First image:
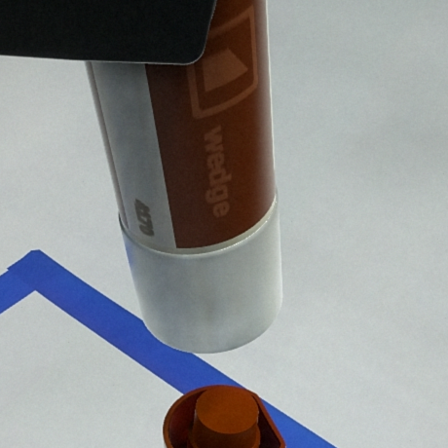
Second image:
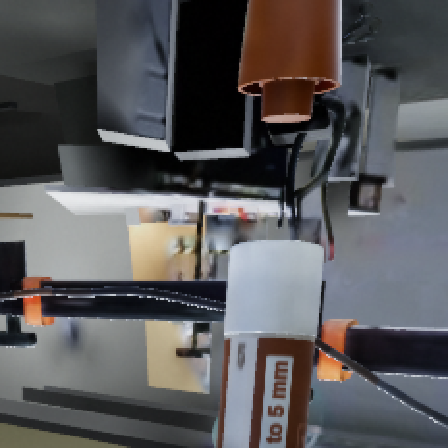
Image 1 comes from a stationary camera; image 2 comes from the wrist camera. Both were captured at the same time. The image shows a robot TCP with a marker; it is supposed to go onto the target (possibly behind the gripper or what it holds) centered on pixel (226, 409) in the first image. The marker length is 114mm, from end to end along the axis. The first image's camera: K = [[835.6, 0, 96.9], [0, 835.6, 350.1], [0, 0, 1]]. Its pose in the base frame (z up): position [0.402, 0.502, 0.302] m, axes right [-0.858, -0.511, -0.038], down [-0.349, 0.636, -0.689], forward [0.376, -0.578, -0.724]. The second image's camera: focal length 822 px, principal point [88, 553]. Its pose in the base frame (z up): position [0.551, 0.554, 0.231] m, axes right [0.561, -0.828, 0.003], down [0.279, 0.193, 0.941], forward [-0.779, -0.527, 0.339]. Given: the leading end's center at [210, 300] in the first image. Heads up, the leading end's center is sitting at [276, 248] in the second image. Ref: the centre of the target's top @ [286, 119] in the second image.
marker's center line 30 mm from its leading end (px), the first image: [181, 95]
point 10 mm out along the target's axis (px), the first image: [232, 362]
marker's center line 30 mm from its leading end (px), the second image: [263, 406]
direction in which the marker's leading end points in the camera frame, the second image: [0.05, -0.98, -0.18]
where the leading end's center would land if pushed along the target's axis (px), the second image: [286, 115]
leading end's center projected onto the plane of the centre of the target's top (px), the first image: [200, 415]

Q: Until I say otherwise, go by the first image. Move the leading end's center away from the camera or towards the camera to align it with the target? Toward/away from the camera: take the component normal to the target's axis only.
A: away

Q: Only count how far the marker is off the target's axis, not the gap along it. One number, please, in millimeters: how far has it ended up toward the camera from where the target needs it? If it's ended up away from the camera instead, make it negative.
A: +1.7 mm

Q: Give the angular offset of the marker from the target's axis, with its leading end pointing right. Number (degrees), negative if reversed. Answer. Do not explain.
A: 8

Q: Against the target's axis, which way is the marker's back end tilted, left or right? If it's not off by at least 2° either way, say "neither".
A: left

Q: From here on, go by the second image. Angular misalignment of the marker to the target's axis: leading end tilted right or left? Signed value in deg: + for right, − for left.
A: 1
